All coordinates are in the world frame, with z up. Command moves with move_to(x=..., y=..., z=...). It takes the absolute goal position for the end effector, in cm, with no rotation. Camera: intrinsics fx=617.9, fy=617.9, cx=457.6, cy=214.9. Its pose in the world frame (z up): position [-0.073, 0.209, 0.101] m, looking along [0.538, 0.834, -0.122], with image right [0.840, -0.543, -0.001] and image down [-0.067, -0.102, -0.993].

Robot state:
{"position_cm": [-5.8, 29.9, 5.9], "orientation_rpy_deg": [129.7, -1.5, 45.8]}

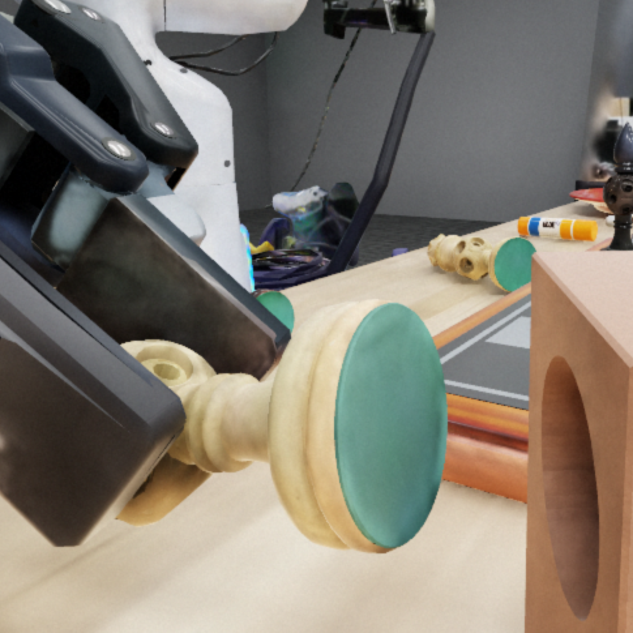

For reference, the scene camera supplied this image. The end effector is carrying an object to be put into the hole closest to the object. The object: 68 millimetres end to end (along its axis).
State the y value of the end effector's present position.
29.9 cm

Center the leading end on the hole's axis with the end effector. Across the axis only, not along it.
move_to(x=-5.8, y=29.9, z=5.1)
